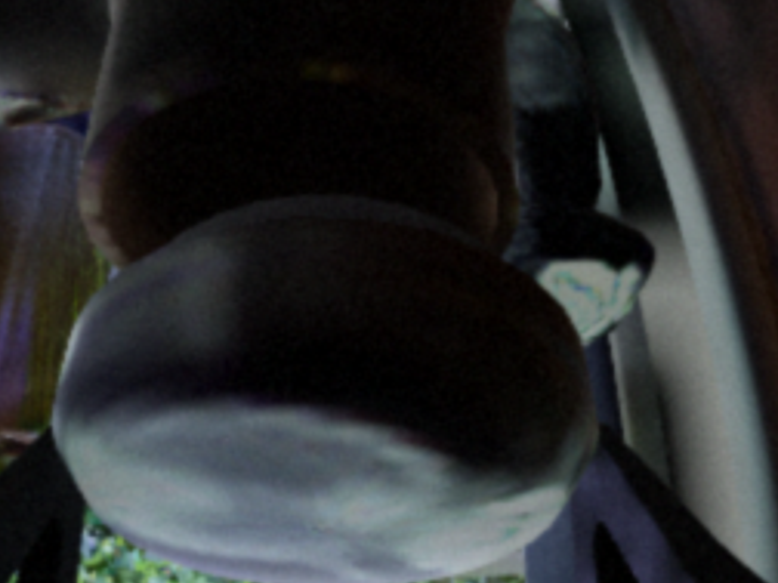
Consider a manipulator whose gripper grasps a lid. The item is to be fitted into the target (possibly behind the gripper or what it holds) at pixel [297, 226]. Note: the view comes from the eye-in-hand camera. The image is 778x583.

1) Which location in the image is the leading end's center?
[327, 340]
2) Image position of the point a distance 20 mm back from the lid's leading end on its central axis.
[324, 446]
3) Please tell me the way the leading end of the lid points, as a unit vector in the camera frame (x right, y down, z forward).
[0.02, -0.83, 0.56]
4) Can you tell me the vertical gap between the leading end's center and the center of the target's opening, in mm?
22.2 mm
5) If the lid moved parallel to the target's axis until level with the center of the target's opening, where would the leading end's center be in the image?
[329, 233]
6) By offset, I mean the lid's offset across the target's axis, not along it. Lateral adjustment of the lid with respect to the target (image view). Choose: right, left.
Left
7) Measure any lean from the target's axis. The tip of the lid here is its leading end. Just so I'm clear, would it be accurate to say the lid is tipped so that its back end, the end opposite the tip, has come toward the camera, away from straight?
Yes
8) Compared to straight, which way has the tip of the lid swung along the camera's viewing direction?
Away from the camera
